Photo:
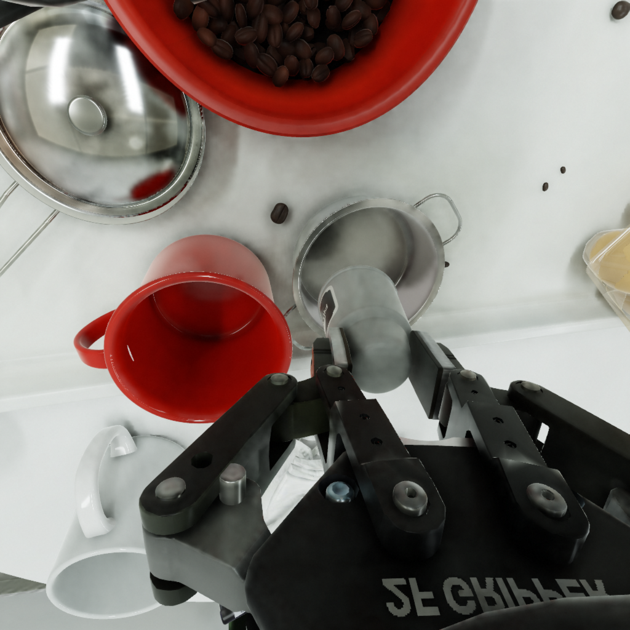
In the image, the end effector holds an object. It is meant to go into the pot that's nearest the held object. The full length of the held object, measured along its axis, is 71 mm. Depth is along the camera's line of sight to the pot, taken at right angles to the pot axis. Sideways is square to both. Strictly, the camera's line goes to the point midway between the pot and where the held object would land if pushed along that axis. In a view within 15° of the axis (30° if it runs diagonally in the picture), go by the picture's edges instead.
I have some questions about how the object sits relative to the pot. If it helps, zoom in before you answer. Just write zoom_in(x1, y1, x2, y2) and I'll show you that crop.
zoom_in(220, 170, 500, 450)
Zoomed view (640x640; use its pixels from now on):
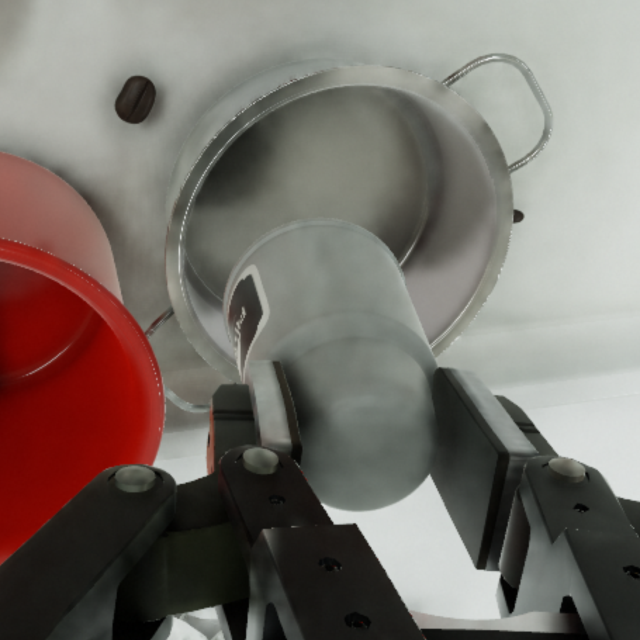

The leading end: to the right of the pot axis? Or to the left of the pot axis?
left

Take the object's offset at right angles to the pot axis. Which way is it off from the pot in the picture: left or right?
Left

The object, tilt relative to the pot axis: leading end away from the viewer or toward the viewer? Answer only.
away

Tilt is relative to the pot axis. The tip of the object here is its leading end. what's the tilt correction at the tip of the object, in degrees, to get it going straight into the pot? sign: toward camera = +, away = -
+9°

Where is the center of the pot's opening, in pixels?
(343, 251)

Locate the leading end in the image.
(314, 304)

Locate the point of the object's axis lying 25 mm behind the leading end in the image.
(328, 347)

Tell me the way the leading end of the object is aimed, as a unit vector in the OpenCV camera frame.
[-0.03, -0.42, 0.91]

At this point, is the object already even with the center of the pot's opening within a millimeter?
no

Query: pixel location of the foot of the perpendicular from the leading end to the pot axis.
(365, 277)

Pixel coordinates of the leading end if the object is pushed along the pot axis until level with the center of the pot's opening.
(296, 277)

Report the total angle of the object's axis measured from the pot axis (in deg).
10
